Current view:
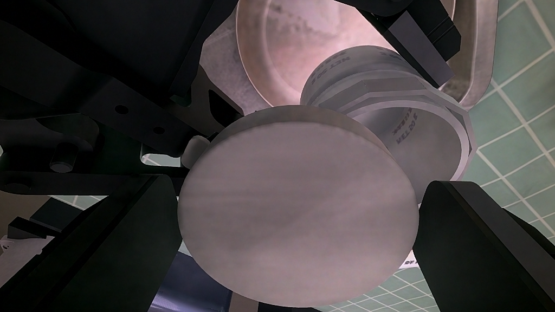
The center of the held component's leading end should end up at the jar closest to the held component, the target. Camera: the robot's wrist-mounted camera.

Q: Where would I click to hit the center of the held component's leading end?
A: [287, 199]
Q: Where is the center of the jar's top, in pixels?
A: [381, 171]
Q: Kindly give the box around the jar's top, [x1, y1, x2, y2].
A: [303, 101, 469, 219]
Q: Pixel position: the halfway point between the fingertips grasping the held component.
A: [293, 213]
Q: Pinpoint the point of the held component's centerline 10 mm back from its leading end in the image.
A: [286, 226]
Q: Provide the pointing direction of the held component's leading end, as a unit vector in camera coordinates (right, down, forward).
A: [0.07, -0.45, 0.89]
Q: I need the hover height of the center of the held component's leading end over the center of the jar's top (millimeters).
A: 13.0 mm
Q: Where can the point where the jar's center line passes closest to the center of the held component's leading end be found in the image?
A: [393, 205]
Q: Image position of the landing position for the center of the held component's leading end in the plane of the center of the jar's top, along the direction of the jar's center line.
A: [289, 167]
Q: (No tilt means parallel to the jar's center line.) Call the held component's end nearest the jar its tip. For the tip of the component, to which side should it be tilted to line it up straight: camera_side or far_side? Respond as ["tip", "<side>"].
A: ["tip", "camera_side"]
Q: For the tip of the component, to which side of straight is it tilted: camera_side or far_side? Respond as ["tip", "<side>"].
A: ["tip", "far_side"]
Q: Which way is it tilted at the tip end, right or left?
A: left
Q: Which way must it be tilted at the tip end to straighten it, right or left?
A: right
